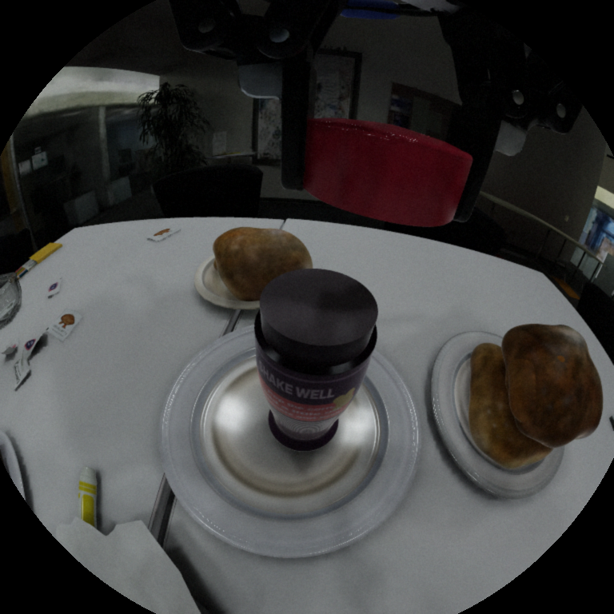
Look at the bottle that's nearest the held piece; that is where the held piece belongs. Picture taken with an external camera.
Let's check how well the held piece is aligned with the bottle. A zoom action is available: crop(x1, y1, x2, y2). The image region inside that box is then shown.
crop(160, 70, 540, 450)
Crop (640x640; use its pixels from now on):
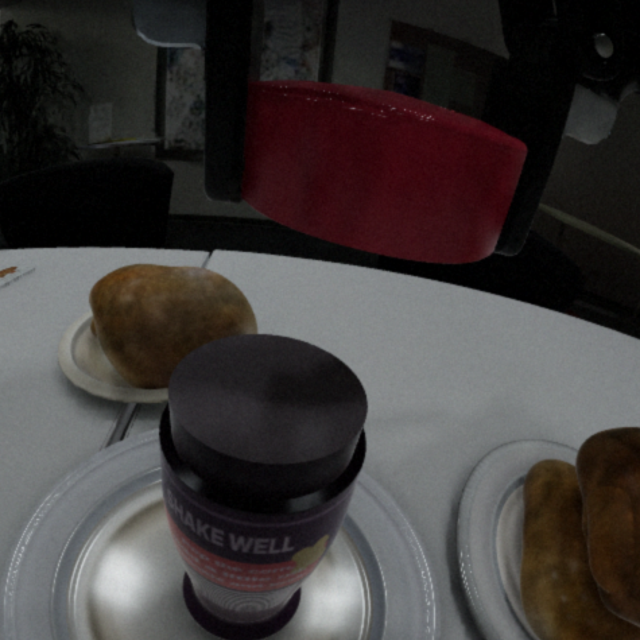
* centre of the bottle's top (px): (269, 386)
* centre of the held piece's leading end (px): (369, 201)
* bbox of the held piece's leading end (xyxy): [239, 165, 493, 264]
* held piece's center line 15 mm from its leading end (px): (383, 126)
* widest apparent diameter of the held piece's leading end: 263 px
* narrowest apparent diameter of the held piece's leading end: 78 px
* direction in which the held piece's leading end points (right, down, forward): [-0.04, 0.67, 0.74]
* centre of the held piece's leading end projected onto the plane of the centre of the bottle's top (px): (336, 363)
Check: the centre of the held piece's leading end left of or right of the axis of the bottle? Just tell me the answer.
right
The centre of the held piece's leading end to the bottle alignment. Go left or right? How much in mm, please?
13.6 mm left
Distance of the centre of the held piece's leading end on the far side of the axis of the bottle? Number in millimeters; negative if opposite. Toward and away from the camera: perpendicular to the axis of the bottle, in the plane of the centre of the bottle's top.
13.2
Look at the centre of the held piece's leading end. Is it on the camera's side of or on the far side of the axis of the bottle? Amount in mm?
13.2 mm to the far side
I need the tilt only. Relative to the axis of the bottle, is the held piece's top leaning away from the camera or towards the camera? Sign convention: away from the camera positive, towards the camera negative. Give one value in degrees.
-7.3
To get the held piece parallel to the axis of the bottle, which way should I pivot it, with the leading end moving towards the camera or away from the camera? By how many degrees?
7.3° towards
